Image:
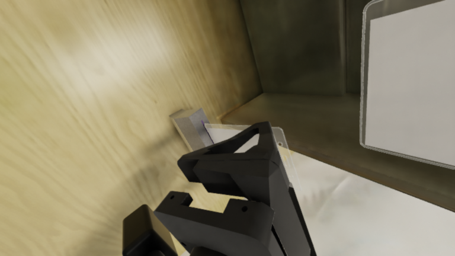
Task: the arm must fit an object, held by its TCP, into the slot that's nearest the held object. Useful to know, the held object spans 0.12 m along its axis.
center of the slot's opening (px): (215, 145)
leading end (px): (215, 145)
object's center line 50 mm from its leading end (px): (238, 150)
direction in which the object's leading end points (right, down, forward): [-0.63, -0.04, 0.77]
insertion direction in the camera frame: [-0.72, 0.02, 0.70]
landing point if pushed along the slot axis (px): (213, 145)
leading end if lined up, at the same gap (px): (217, 145)
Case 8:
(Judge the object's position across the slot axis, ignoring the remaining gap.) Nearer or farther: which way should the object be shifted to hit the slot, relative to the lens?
Farther
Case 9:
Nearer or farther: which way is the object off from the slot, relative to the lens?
Nearer
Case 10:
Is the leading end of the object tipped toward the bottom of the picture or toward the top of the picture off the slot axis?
up
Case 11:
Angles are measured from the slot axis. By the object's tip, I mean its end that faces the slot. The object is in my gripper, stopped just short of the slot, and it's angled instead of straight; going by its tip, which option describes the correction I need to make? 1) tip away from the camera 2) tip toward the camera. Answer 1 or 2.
2
